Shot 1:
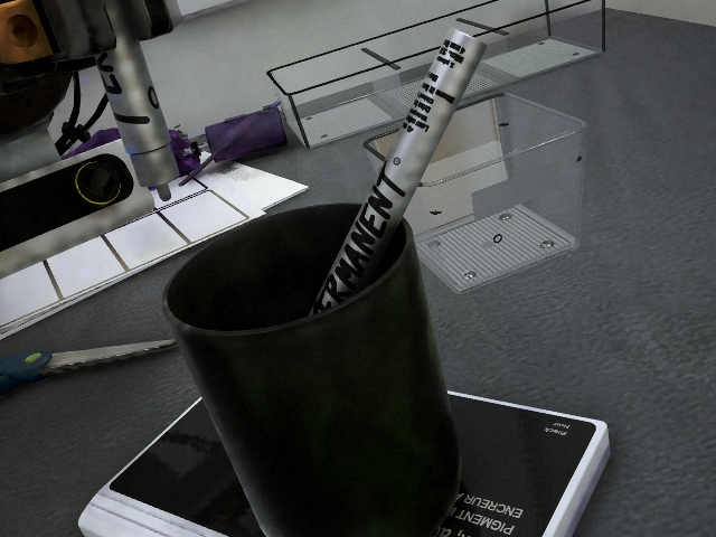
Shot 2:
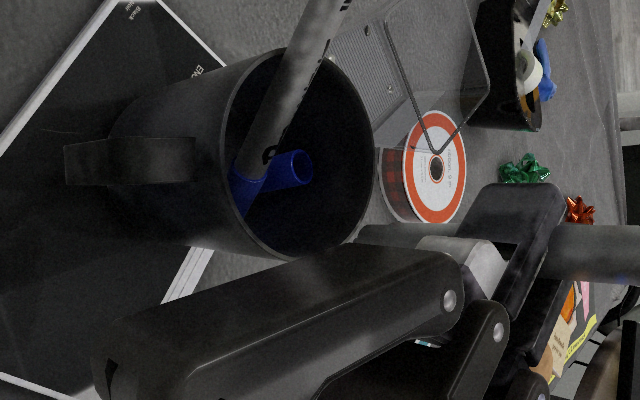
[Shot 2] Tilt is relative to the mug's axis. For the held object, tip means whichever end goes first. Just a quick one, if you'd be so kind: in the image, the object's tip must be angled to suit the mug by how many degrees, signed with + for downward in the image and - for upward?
-2°
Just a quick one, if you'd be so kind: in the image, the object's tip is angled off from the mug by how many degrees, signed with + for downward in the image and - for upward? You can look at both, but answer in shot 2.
+2°
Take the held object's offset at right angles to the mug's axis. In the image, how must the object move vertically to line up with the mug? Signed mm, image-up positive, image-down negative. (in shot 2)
+31.5 mm
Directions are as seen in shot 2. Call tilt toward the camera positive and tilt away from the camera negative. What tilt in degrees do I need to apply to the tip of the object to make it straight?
+4°
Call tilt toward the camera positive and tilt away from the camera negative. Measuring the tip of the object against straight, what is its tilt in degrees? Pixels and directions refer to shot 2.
-4°
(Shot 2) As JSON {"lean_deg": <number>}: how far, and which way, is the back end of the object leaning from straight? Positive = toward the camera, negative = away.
{"lean_deg": 4}
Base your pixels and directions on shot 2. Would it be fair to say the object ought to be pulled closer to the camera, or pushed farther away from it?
pushed
